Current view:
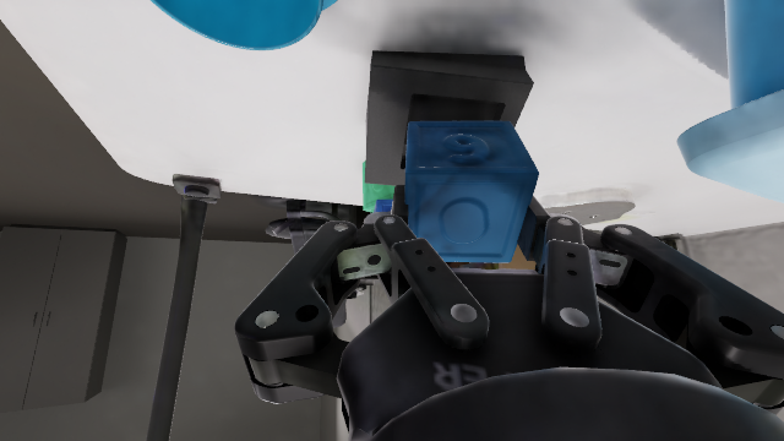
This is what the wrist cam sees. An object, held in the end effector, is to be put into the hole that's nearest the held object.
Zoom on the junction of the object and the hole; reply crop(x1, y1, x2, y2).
crop(360, 0, 630, 270)
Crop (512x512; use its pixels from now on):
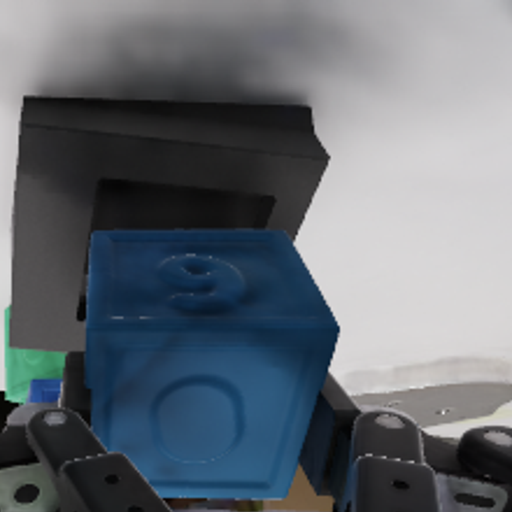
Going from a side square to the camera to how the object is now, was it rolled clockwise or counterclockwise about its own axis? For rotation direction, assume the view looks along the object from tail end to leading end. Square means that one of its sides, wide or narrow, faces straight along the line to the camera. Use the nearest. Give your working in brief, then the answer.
Across its leading end, its midline runs from (89, 311) to (268, 312)
Square to the camera, that would run from (92, 330) to (269, 292)
So it's rolled about 15° clockwise
Final answer: clockwise
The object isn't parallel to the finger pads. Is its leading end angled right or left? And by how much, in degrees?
1° right
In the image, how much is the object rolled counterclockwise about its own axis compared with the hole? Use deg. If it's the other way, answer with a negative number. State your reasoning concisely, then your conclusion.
Across its leading end, its midline runs from (89, 311) to (268, 312)
Matched to the hole, that would run from (90, 301) to (265, 323)
So it's rolled about 8° counterclockwise
Final answer: 8
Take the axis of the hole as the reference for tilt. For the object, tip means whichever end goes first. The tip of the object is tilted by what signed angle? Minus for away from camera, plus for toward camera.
-8°
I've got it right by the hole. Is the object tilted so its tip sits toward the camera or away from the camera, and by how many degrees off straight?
Tip away from the camera, 8°
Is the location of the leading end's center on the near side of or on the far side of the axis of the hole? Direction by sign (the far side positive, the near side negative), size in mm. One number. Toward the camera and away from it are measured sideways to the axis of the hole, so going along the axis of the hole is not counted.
-0.2
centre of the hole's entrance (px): (167, 264)
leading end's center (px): (178, 312)
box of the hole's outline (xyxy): [75, 176, 277, 335]
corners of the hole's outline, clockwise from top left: (97, 176), (277, 196), (223, 335), (75, 321)
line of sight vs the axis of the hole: 34°
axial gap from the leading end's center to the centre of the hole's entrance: 27.0 mm
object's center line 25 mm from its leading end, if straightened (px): (187, 366)
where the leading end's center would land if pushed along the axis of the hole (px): (169, 263)
